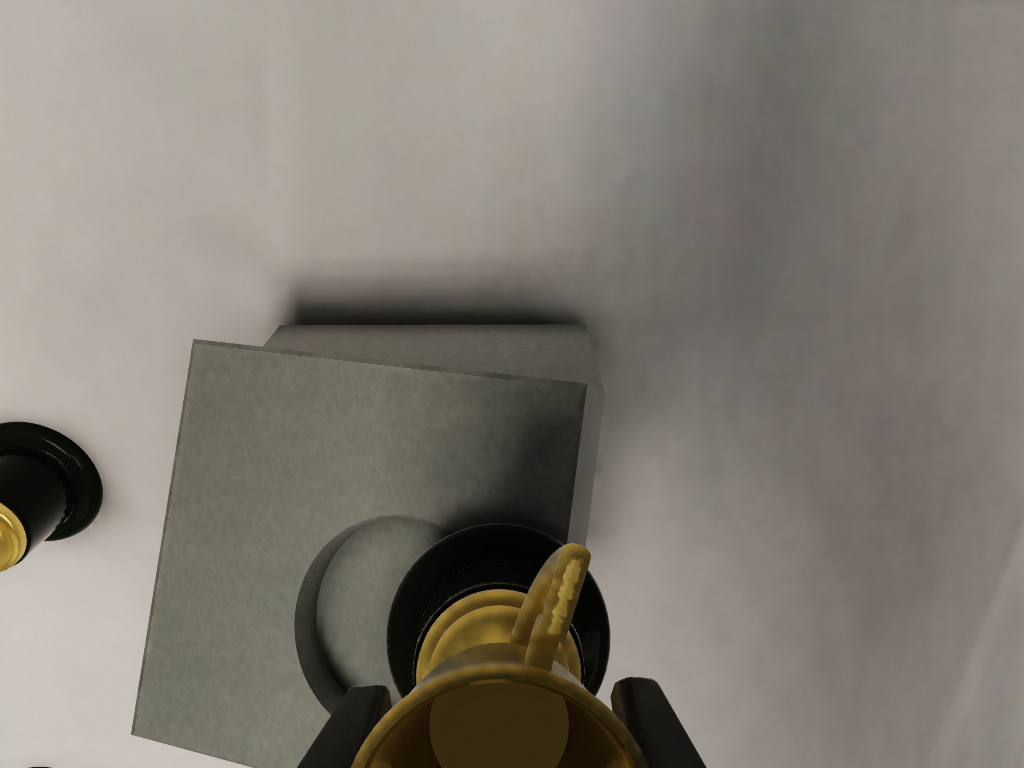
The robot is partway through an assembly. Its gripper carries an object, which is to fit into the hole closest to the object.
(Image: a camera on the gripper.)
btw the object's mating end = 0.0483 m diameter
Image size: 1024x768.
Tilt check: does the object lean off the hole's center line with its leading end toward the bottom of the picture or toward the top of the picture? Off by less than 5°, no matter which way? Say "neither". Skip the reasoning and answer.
neither

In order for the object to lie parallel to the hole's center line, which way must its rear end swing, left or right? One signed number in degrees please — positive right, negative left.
-15

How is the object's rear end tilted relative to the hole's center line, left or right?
right

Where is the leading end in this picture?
(498, 636)

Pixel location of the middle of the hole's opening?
(395, 628)

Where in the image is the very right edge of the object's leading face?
(610, 636)

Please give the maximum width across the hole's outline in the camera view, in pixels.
231 px

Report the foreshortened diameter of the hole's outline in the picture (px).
208 px

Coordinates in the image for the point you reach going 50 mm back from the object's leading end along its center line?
(499, 702)

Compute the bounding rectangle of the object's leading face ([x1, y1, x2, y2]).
[386, 523, 610, 753]

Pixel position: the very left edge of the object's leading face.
(386, 636)

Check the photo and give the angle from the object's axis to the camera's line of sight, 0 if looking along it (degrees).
11°

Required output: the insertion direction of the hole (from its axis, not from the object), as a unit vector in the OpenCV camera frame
[0.25, 0.09, 0.96]

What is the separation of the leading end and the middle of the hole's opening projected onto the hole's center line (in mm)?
7.0 mm

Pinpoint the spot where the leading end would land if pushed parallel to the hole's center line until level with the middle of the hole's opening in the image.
(506, 629)

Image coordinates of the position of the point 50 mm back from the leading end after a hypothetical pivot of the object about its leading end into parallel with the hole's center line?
(413, 706)
